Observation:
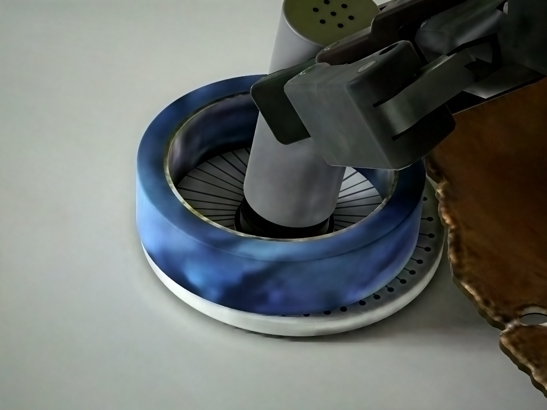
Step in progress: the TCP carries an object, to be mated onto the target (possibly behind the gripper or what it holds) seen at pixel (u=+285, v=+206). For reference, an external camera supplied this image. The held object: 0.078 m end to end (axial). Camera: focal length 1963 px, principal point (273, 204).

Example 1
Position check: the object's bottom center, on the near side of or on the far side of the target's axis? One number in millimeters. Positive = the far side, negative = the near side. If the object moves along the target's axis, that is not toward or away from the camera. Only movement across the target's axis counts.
+3.5
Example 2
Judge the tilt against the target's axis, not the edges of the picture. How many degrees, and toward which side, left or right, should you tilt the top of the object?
7 degrees, left
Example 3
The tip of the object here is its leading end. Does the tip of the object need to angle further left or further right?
Further right
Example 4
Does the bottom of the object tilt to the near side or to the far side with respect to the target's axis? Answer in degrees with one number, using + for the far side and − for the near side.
+4
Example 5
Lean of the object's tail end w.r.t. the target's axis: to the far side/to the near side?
Near side
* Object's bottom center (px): (290, 192)
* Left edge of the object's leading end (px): (243, 185)
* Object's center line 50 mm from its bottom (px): (317, 82)
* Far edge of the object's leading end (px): (292, 160)
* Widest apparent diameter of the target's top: 89 px
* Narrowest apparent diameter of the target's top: 59 px
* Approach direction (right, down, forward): [-0.05, 0.75, 0.66]
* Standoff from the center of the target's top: 3.2 mm
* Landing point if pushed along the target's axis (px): (289, 199)
